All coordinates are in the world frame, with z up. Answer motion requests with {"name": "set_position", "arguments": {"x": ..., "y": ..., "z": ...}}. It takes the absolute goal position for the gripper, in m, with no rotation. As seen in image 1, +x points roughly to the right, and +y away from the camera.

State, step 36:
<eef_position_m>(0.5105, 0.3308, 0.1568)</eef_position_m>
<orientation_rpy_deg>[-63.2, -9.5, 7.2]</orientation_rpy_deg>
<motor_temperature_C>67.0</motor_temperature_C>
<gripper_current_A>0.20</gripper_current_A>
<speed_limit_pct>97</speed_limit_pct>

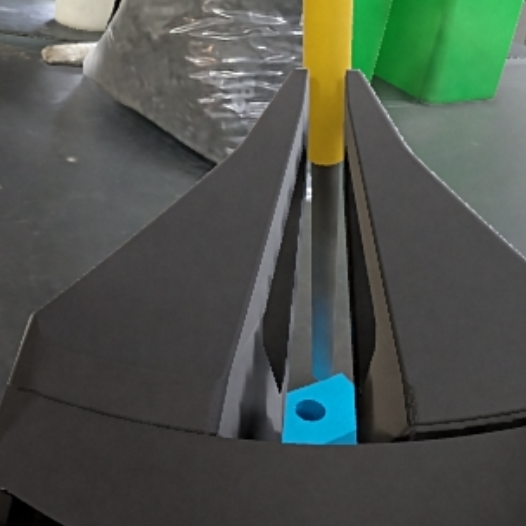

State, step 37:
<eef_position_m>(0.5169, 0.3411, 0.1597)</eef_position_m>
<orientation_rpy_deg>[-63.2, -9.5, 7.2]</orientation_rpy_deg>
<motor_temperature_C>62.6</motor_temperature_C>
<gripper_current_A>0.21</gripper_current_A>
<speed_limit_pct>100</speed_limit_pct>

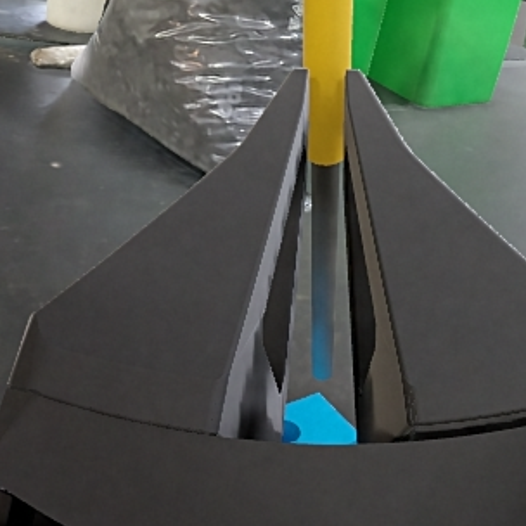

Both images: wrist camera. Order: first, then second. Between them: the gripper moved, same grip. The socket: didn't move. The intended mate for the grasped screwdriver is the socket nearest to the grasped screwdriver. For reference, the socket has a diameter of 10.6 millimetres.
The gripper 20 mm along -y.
{"name": "set_position", "arguments": {"x": 0.5169, "y": 0.3211, "z": 0.1597}}
